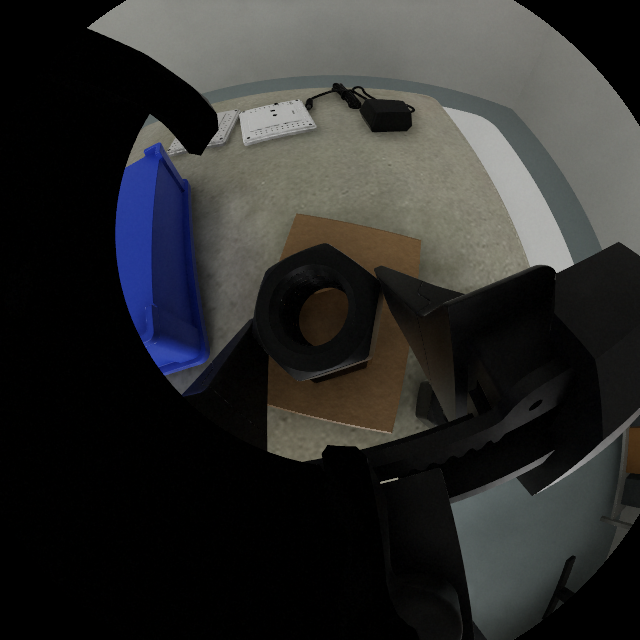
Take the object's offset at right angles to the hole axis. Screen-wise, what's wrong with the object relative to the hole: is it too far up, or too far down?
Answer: It's too far up on the screen.
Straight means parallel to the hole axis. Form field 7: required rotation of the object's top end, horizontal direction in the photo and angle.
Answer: Right, 15.7°
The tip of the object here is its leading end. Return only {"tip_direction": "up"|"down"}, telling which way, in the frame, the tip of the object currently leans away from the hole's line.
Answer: {"tip_direction": "up"}
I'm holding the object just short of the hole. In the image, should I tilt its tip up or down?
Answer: Down
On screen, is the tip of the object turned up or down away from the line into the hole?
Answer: up
